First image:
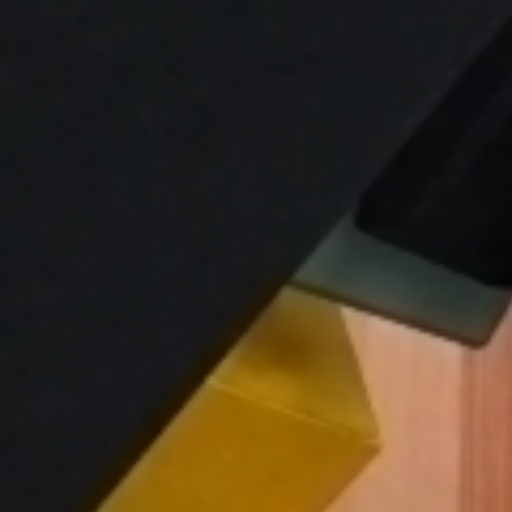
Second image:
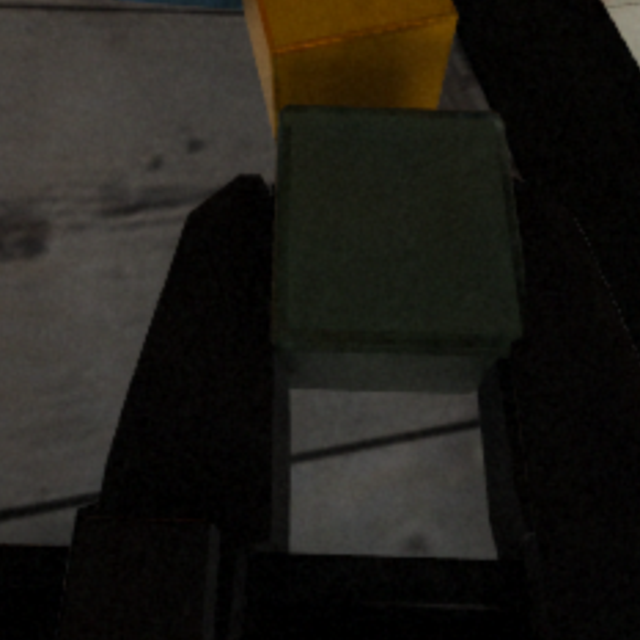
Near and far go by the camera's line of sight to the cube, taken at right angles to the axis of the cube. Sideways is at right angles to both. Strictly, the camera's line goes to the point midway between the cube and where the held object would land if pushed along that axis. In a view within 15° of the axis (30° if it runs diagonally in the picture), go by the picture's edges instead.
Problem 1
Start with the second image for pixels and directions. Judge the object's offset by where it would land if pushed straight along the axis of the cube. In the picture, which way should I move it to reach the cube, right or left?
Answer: right
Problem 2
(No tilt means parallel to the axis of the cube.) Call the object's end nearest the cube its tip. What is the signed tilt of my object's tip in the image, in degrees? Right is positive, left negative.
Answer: 15°
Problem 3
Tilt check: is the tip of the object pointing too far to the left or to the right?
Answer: right
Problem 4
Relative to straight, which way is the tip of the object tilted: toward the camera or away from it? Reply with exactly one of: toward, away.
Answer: toward
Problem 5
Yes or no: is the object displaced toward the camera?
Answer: Yes
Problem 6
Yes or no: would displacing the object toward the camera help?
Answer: No
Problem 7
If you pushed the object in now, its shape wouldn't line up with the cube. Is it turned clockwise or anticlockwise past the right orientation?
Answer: It's turned clockwise past it.
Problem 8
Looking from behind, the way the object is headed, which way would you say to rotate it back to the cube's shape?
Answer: Counterclockwise.
